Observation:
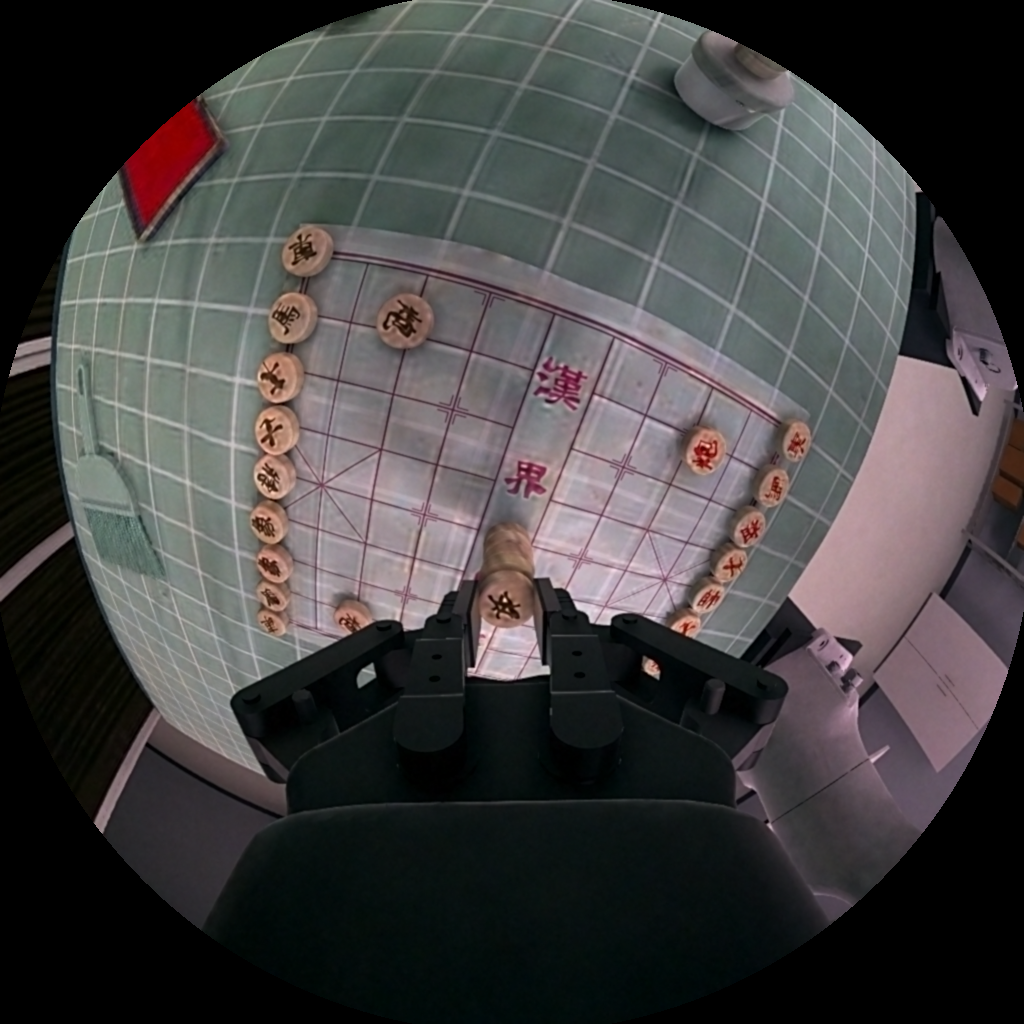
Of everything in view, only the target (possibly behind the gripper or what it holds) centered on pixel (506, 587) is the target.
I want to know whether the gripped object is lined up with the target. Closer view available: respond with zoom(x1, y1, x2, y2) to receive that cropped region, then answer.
zoom(450, 520, 550, 620)
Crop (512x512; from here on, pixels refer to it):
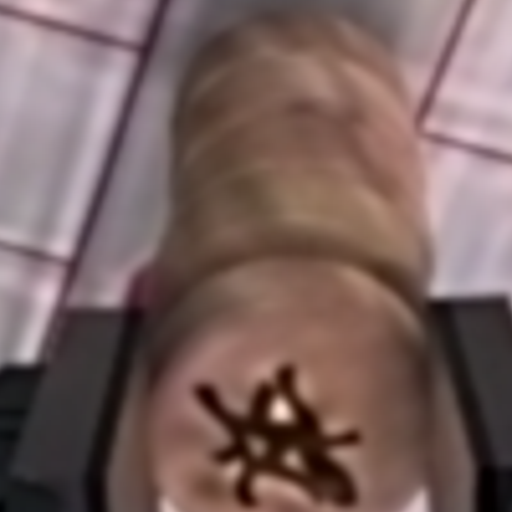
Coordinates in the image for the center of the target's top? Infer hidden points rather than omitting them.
(289, 343)
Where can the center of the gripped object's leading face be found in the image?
(290, 378)
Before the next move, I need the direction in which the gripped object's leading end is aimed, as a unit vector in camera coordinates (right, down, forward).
[-0.03, -0.31, 0.95]
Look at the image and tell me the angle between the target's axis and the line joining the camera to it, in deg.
38
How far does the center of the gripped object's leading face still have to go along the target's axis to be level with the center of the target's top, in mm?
2.1 mm
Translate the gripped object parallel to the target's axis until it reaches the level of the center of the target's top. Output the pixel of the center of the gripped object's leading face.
(289, 363)
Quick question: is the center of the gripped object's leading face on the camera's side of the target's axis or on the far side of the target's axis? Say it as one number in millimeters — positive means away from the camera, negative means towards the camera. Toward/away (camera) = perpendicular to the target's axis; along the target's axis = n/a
+2.2
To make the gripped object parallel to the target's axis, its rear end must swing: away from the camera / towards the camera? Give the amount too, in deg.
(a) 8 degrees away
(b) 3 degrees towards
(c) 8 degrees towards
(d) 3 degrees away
a
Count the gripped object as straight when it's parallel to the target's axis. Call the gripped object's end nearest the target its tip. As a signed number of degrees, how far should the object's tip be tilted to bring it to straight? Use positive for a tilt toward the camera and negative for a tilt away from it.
+8°
